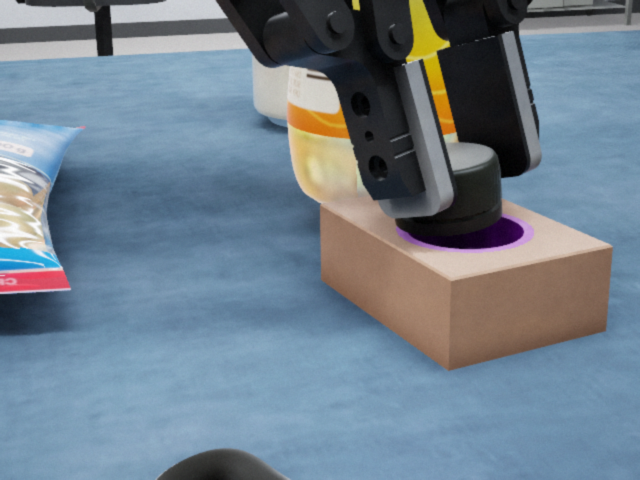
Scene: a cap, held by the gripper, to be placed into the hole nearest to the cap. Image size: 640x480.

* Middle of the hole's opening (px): [464, 229]
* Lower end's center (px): [448, 217]
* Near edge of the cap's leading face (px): [447, 237]
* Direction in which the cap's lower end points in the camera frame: [0.13, 0.92, 0.36]
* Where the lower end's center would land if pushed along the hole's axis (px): [448, 224]

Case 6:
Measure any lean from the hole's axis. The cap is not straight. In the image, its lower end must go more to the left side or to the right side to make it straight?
left

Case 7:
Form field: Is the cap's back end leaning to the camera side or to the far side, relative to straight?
The back end leans 2.8° to the camera side.

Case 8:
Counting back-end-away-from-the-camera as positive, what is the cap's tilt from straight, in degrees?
-2.8 degrees

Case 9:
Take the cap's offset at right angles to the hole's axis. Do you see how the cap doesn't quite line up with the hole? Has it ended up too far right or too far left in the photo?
It's ended up too far left.

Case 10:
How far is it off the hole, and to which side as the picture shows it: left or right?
4.4 mm to the left

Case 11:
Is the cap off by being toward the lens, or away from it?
Away from the lens, 3.6 mm.
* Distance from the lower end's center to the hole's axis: 5.7 mm
